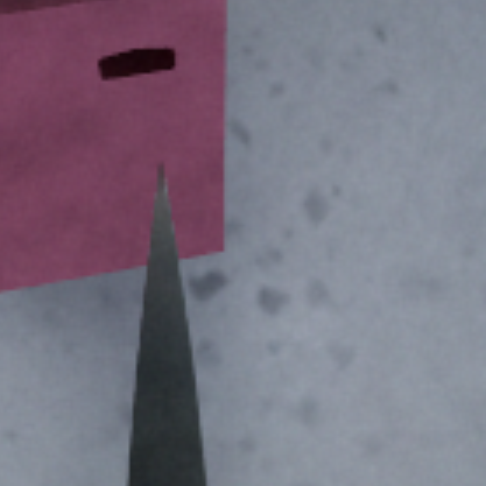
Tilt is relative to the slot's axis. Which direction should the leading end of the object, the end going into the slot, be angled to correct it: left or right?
left

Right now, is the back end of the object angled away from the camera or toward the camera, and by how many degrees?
Away from the camera, 7 degrees

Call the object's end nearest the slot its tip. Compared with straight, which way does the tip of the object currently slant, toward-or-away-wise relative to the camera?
Toward the camera

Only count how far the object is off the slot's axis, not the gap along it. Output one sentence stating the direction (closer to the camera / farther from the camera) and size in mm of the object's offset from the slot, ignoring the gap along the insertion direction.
The object is 4 mm farther from the camera.

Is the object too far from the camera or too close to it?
Too far from the camera, by 4 mm.

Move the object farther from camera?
No
